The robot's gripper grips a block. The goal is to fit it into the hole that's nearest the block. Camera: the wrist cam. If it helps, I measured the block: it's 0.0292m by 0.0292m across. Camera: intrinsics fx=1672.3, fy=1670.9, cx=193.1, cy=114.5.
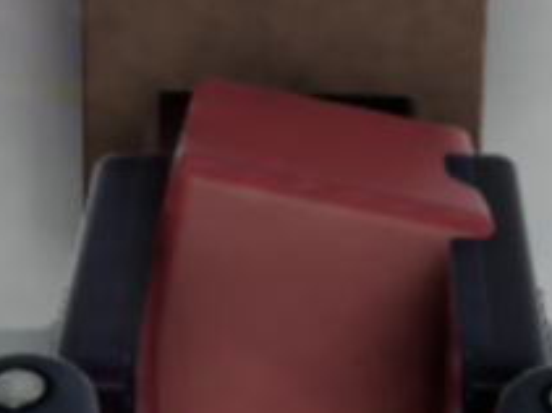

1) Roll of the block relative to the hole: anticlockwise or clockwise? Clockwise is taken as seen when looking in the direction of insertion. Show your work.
Across its leading end, its midline runs from [172, 198] to [438, 254]
Matched to the hole, that would run from [170, 222] to [442, 230]
So it's rolled about 11° clockwise
So: clockwise

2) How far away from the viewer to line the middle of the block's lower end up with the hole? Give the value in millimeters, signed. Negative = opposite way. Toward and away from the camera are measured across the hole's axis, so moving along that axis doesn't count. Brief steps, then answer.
Leading end at [305, 226], hole at [277, 224]
Gap along the axis ≈ 6.9 mm
Pushed straight in, it lands at [306, 210]
Its miss has a component of 16.9 px toward the viewer
Scale that way ≈ 8.66 px/mm
Offset = 16.9 / 8.66 = 2.0 mm
So: 2.0

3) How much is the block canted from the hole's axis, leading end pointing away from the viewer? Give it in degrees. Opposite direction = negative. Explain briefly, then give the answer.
Leading end at [305, 226]
20 mm back along its center line: [303, 298]
If it were straight, that would be at [302, 282]
The difference has a component of 16.7 px away from the viewer
At about 9.99 px/mm, that's 16.7 / 9.99 = 1.7 mm
Its back end leans asin(1.7 / 20) = 5° that way, so its leading end points toward the viewer
So: -5
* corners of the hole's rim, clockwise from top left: [144, 90], [417, 96], [408, 356], [144, 347]
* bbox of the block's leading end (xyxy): [147, 70, 471, 375]
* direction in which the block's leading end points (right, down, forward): [0.07, -0.28, 0.96]
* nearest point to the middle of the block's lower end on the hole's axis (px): [275, 241]
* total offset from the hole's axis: 3.6 mm
